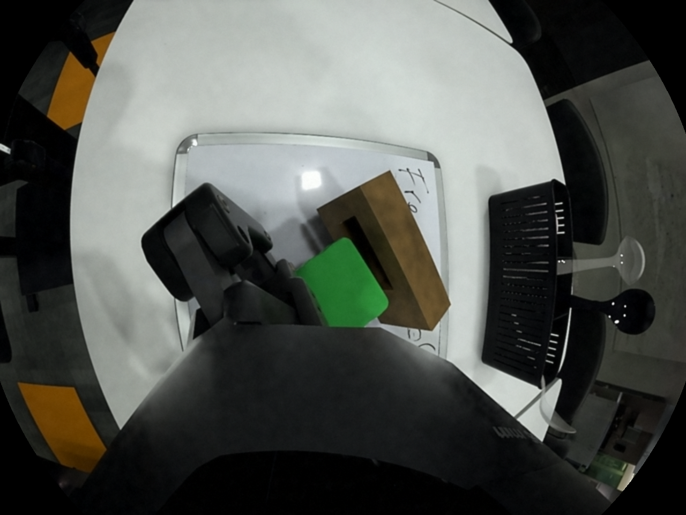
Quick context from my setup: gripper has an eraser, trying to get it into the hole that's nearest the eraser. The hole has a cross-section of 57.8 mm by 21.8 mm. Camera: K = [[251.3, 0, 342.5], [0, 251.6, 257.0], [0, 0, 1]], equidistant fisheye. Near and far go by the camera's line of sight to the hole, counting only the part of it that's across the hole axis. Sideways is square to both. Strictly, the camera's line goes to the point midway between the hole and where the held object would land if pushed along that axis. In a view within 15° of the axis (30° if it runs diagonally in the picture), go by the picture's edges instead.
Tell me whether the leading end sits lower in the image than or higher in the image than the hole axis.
lower
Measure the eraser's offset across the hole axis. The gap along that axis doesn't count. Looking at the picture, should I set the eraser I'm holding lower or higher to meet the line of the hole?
higher
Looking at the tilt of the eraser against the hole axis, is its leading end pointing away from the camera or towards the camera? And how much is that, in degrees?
towards, 16.6°
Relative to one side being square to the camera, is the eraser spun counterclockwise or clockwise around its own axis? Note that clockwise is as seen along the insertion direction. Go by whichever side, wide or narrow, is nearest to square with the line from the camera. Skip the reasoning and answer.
clockwise
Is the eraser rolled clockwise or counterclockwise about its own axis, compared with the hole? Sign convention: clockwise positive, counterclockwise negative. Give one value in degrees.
-4.2
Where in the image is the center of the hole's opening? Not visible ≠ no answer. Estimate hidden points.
(365, 255)
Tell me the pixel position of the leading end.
(365, 270)
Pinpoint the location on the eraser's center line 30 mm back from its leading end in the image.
(329, 296)
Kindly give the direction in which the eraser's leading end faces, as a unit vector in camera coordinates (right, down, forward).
[0.79, -0.56, 0.24]
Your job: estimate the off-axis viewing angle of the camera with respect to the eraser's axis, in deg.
73.9°
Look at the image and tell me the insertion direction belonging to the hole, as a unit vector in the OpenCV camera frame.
[0.69, -0.52, 0.51]
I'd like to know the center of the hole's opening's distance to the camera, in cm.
17.4 cm
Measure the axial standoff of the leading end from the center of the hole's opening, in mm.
7.9 mm
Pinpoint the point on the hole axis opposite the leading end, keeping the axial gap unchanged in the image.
(357, 262)
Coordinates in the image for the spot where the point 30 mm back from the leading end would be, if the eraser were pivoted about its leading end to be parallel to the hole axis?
(333, 296)
